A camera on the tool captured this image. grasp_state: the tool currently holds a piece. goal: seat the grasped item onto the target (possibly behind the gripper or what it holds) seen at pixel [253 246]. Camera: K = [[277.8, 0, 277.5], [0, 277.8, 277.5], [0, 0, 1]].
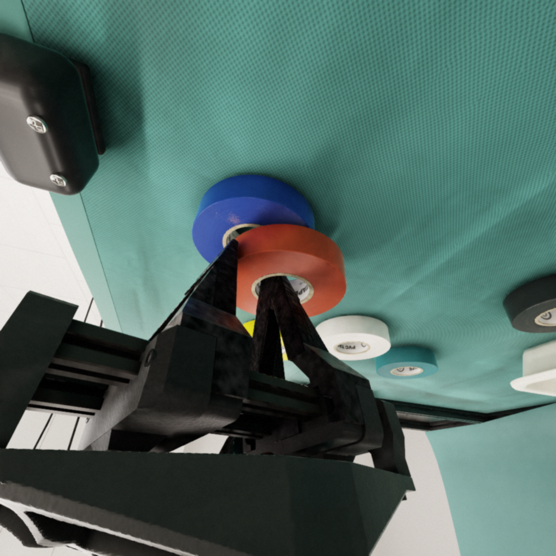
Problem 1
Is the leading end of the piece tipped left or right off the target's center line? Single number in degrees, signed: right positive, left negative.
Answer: -1

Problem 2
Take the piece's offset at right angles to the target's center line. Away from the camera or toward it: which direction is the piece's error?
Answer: Away from the camera.

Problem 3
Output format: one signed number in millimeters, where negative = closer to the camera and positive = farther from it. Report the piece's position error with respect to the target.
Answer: 13.5

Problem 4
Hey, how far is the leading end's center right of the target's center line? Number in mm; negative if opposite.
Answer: 19.8

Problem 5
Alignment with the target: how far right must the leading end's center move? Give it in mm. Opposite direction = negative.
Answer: -19.8
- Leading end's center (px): (283, 266)
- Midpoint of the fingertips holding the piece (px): (247, 261)
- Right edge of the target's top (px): (314, 252)
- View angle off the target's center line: 49°
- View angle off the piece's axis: 53°
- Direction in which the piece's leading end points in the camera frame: [0.05, -0.82, 0.57]
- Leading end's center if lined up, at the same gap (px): (253, 249)
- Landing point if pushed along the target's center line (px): (283, 263)
